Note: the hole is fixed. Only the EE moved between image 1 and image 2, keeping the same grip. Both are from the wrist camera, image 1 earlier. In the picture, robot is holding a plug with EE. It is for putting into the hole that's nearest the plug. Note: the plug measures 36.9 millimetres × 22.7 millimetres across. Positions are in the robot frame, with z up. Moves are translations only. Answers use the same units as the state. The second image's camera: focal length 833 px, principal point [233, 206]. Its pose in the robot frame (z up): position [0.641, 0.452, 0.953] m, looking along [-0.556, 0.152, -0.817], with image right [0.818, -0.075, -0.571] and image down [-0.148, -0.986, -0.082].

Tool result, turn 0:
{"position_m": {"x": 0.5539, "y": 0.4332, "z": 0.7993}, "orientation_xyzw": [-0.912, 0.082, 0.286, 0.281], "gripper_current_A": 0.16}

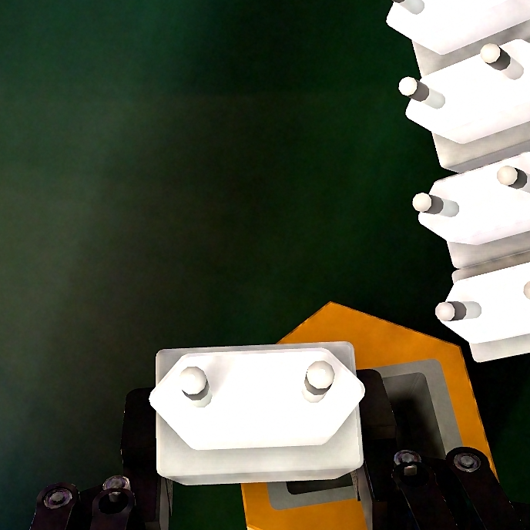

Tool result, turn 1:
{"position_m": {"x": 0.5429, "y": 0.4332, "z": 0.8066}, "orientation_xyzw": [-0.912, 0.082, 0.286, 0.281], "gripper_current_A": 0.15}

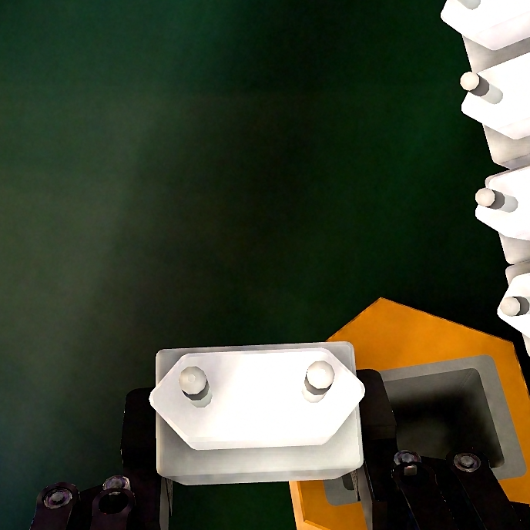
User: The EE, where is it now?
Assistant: {"x": 0.5429, "y": 0.4332, "z": 0.8066}
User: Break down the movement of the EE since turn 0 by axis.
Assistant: {"x": -0.0110, "y": 0.0000, "z": 0.0073}
